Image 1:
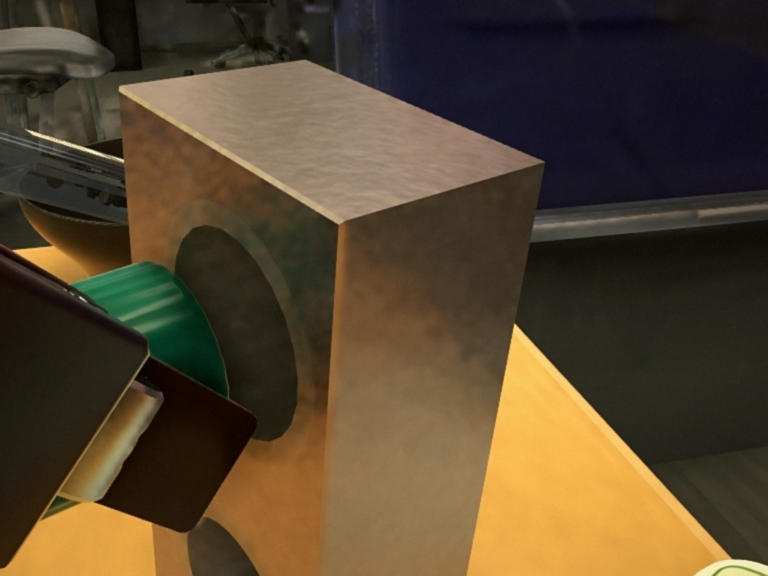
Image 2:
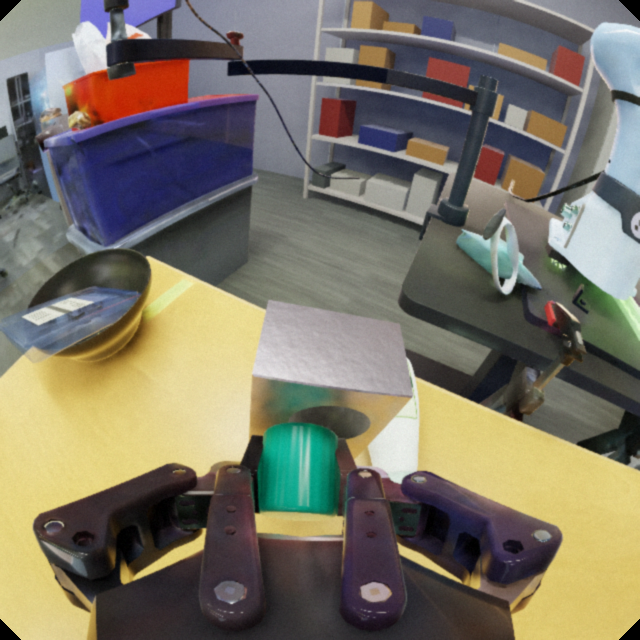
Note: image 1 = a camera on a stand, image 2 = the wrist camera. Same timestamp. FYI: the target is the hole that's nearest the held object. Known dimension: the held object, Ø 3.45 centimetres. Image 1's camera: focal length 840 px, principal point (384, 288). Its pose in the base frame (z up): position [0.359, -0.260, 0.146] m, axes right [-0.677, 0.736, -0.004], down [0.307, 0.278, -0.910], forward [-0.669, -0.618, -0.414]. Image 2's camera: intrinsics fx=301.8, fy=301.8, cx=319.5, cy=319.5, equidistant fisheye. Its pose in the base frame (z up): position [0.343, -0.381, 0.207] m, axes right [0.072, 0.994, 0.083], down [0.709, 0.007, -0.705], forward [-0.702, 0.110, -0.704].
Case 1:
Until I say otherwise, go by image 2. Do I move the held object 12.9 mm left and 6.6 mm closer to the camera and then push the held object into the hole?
No. That move goes the wrong way. Shift the held object 12.9 mm right and 6.6 mm closer to the camera. Then push it straight in.
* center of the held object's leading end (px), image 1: (179, 352)
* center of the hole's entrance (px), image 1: (230, 335)
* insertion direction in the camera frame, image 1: [0.75, -0.28, 0.60]
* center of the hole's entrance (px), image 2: (329, 425)
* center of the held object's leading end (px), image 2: (300, 436)
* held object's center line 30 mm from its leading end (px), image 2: (297, 498)
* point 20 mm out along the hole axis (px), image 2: (328, 467)
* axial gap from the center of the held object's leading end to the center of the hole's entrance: 3.3 mm
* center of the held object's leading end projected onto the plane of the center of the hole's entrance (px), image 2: (301, 430)
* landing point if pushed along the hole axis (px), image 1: (196, 346)
